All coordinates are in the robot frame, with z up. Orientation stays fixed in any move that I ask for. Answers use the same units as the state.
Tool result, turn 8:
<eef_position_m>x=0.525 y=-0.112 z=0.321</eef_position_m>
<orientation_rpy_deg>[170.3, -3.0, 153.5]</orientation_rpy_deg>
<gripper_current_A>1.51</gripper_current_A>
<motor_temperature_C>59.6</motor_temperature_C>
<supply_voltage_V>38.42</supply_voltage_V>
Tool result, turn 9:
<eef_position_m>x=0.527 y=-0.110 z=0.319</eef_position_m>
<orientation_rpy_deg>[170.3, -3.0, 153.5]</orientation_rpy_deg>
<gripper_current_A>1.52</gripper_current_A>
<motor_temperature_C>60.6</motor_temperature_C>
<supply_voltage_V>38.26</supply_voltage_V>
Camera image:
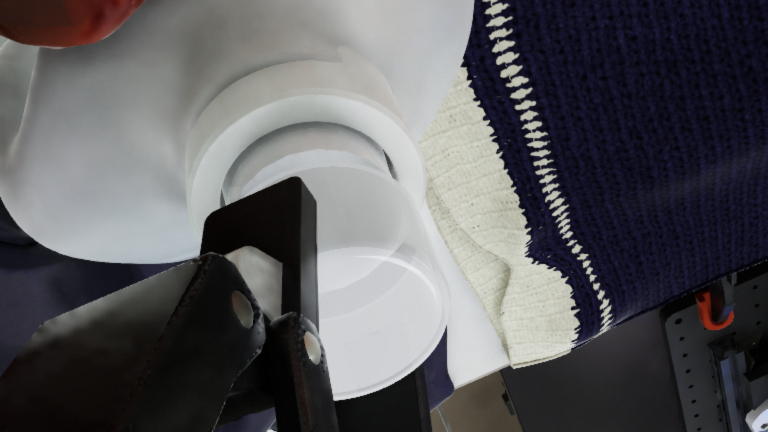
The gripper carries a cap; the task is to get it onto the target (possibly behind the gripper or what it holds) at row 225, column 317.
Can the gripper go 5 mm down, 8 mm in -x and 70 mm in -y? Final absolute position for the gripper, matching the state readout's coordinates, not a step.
x=0.519 y=-0.180 z=0.314
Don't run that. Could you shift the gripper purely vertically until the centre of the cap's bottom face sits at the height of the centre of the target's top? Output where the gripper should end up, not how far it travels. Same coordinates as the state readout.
x=0.527 y=-0.110 z=0.311
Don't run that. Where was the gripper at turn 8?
x=0.525 y=-0.112 z=0.321
